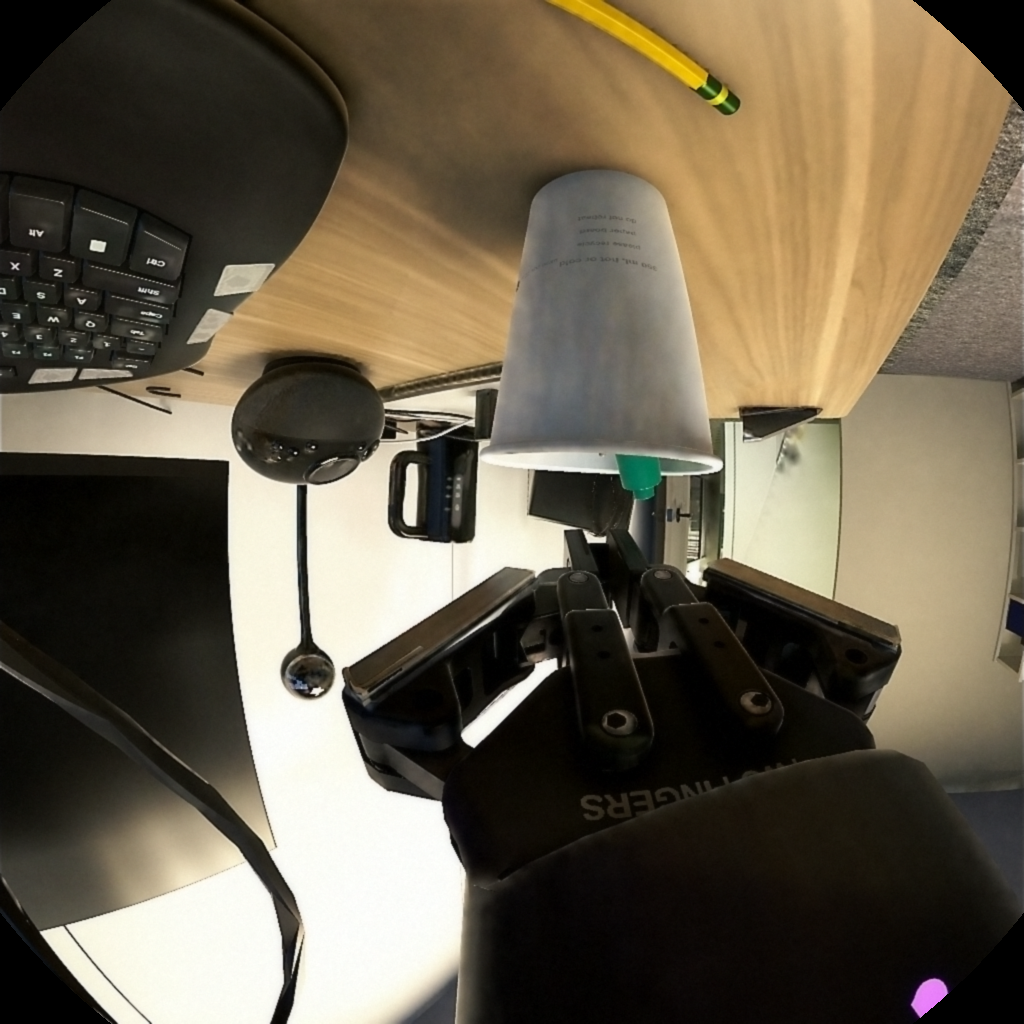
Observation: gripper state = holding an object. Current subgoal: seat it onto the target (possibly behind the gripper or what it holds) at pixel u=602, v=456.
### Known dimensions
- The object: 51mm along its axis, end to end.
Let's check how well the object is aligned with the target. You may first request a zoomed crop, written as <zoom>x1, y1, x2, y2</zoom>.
<zoom>530, 440, 670, 580</zoom>
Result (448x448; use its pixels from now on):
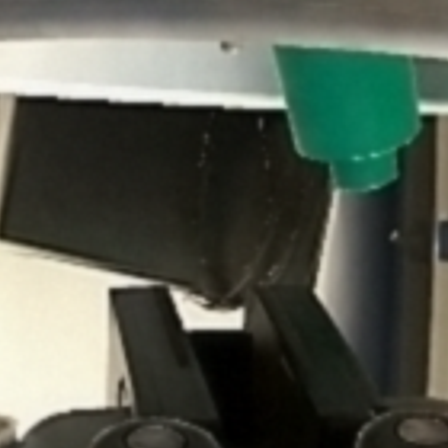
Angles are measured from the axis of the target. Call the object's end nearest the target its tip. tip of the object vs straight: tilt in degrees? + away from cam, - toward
+4°
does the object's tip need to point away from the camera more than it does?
no
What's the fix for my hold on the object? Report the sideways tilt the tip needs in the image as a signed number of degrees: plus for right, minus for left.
3°
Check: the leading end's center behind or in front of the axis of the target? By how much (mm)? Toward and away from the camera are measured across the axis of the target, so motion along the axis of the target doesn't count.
Unclear from this view: somewhere between 10.0 mm in front and 7.0 mm behind. A closer look or another angle would help.
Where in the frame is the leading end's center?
[205, 331]
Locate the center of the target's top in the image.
[231, 53]
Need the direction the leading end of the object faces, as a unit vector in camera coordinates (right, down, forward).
[-0.02, -1.00, 0.04]
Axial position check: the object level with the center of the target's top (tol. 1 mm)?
No
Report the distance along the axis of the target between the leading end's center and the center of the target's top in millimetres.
32.5 mm
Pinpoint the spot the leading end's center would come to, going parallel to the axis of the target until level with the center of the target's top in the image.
[213, 52]
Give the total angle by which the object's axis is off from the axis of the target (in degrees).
5
